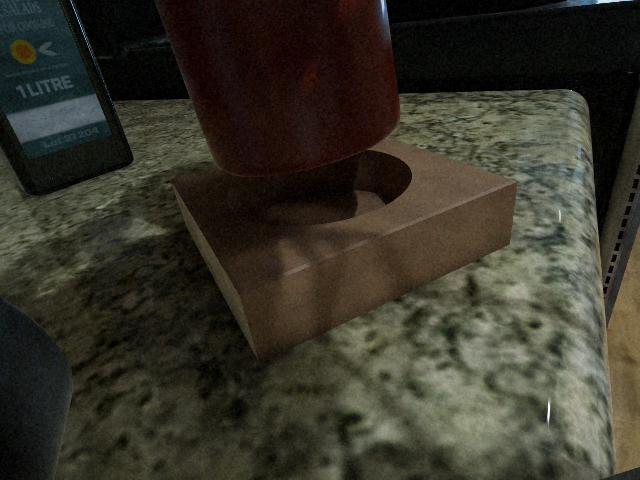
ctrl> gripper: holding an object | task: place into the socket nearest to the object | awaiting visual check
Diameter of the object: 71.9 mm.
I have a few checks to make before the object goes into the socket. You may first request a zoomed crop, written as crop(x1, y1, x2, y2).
crop(150, 0, 490, 340)
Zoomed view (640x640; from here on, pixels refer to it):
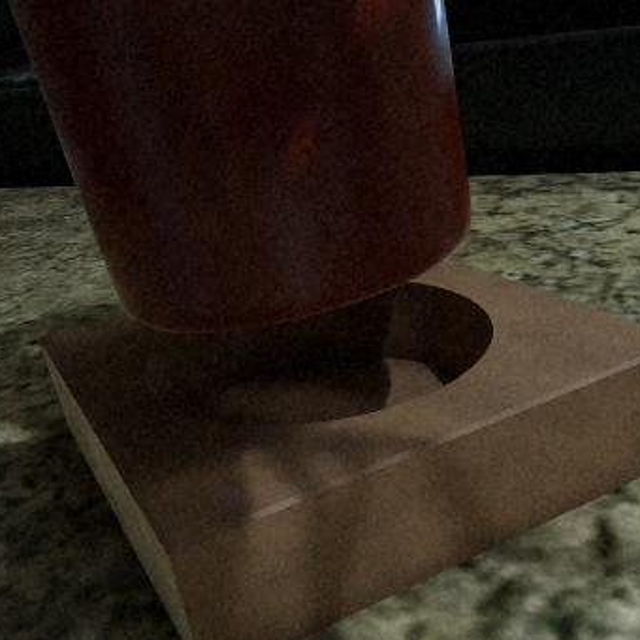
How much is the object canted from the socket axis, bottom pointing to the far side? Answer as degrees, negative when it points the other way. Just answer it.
-3.0
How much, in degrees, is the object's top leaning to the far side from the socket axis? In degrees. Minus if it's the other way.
3.0
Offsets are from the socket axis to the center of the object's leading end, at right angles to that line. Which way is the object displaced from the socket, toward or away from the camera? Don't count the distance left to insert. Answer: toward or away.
away
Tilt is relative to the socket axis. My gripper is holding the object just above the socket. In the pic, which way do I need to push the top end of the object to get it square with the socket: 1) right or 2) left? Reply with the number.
1
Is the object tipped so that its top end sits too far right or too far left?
left
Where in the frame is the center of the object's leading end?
(297, 270)
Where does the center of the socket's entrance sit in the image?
(316, 339)
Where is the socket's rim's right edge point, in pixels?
(487, 314)
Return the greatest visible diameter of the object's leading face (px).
341 px
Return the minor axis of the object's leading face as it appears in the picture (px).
88 px
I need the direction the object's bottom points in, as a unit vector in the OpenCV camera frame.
[0.23, 0.86, 0.46]
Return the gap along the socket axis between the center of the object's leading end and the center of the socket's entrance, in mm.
14.4 mm
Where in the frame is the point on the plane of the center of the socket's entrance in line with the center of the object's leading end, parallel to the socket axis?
(307, 335)
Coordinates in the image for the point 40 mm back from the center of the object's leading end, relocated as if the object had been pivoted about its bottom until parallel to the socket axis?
(264, 52)
